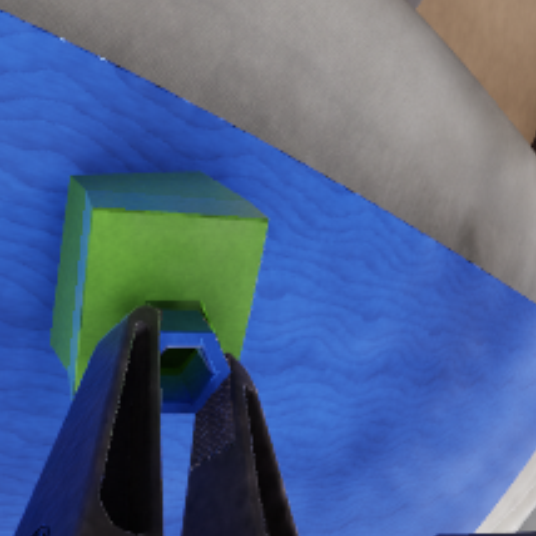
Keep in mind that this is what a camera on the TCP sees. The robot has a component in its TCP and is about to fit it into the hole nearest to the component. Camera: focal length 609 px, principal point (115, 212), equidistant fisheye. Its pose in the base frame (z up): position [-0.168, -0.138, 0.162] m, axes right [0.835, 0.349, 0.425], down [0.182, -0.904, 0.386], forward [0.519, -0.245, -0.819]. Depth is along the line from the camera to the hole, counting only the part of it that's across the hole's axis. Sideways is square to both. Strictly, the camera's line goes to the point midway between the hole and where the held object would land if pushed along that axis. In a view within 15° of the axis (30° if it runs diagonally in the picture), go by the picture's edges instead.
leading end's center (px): (167, 349)
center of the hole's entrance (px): (168, 343)
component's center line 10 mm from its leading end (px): (178, 370)
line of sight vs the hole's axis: 33 degrees
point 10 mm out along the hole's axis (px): (178, 366)
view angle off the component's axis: 30 degrees
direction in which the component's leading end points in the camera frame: [-0.15, -0.24, 0.96]
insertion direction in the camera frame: [-0.14, -0.31, 0.94]
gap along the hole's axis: 2.1 mm
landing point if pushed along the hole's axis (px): (165, 345)
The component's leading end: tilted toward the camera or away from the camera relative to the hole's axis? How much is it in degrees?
away, 3 degrees
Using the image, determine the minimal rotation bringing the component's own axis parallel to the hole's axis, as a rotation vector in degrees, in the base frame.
[4, 1, 1]
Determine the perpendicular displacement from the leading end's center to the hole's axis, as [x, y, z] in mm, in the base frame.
[0.4, 0.5, 0.1]
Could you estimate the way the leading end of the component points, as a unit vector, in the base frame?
[0.33, -0.07, -0.94]
